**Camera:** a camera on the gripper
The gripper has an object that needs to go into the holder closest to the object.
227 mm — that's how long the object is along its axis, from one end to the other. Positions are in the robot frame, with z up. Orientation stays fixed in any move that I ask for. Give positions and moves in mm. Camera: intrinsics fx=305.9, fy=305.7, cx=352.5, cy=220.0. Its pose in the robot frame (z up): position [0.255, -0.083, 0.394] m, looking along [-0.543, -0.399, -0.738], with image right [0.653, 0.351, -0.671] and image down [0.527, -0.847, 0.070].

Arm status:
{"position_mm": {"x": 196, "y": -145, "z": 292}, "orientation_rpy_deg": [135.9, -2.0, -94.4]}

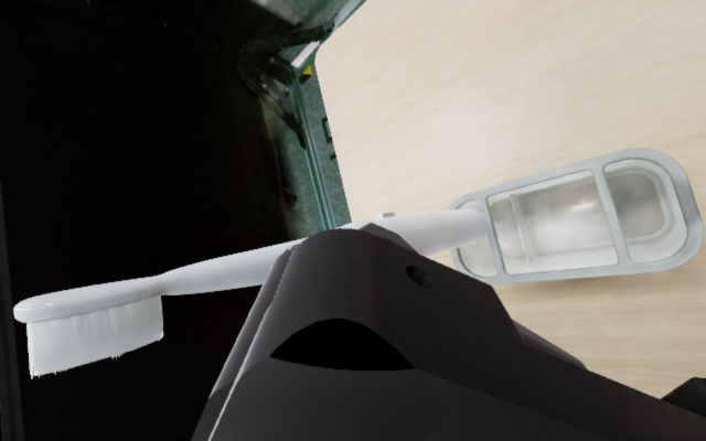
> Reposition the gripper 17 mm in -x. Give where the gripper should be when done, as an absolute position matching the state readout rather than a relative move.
{"x": 179, "y": -145, "z": 292}
